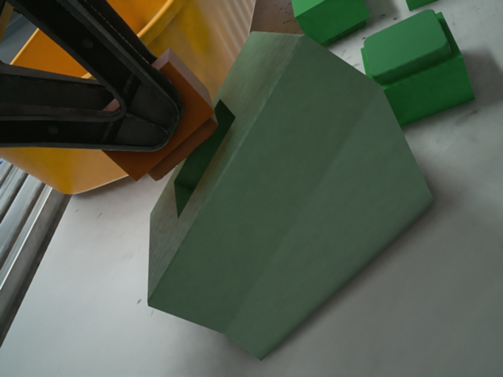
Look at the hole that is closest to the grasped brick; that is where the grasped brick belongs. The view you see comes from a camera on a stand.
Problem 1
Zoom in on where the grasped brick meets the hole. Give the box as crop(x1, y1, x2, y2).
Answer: crop(60, 30, 320, 290)
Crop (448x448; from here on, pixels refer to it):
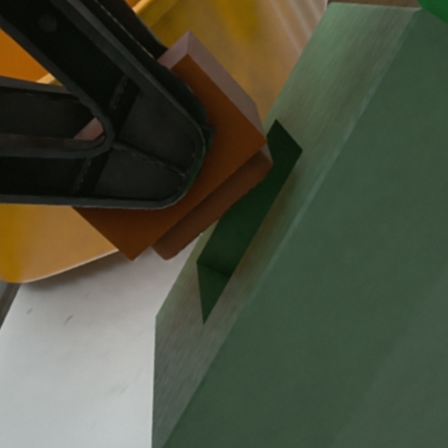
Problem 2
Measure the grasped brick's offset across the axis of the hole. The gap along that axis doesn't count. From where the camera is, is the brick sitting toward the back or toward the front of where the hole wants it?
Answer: back
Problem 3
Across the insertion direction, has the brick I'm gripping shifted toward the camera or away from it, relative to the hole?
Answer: It has shifted away from the camera.
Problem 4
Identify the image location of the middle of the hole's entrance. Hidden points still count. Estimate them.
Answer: (242, 213)
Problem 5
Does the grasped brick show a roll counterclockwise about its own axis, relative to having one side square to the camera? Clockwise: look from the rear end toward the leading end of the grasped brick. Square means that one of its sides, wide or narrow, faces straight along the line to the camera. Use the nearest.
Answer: no
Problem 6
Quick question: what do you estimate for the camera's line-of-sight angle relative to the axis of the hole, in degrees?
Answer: 78.4
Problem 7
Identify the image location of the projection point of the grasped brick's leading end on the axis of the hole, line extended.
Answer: (221, 202)
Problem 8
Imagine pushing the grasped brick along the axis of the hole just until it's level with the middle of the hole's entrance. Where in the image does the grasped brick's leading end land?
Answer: (238, 205)
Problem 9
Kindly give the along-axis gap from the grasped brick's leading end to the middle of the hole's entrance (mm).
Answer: 4.4
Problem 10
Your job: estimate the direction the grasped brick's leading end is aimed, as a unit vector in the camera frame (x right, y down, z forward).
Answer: [0.63, 0.66, 0.40]
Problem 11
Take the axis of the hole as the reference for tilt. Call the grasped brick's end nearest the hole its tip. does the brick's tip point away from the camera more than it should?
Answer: yes
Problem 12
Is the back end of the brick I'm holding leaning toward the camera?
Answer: Yes.
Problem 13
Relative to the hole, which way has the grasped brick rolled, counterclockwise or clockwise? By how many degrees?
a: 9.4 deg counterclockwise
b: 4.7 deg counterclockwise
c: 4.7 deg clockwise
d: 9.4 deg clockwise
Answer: c
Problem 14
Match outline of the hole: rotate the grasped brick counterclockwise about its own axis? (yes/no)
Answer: yes
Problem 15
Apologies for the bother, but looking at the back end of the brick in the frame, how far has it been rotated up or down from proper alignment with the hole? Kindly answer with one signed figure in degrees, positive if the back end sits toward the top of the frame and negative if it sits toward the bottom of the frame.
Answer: +17.9°
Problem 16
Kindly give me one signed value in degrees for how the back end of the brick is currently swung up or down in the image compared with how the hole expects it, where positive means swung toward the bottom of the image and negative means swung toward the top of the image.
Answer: -17.9°
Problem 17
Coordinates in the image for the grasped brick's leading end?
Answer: (217, 195)
